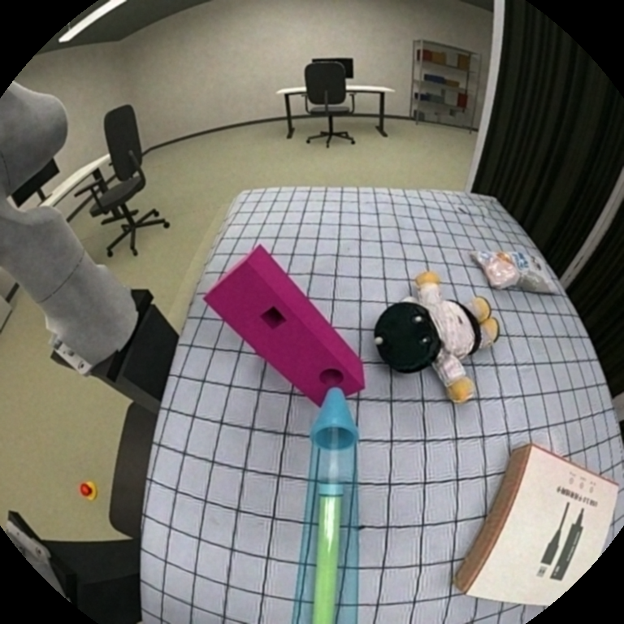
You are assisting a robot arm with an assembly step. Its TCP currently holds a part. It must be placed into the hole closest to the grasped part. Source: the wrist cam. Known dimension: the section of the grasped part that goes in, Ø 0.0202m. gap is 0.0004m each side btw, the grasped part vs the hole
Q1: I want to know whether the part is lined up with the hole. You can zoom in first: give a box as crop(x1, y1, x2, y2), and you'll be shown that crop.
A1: crop(270, 330, 400, 460)
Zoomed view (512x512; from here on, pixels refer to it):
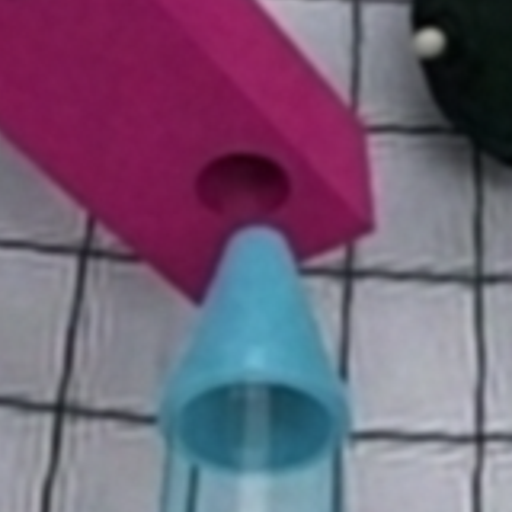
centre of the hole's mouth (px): (243, 187)
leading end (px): (257, 244)
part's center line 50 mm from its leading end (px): (253, 447)
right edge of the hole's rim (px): (291, 188)
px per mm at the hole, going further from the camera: 3.2
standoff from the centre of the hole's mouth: 19 mm
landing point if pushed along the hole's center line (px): (258, 176)

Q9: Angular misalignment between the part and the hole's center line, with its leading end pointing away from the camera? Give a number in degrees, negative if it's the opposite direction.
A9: 5

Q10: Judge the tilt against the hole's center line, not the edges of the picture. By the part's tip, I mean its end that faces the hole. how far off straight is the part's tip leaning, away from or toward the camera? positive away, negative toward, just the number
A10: +5°

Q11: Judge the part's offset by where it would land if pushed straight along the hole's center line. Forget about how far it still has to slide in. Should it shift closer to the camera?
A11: No

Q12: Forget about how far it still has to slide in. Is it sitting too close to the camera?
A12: Yes

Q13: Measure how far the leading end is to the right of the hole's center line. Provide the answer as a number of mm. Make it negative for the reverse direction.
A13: 3

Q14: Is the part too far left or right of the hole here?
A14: right
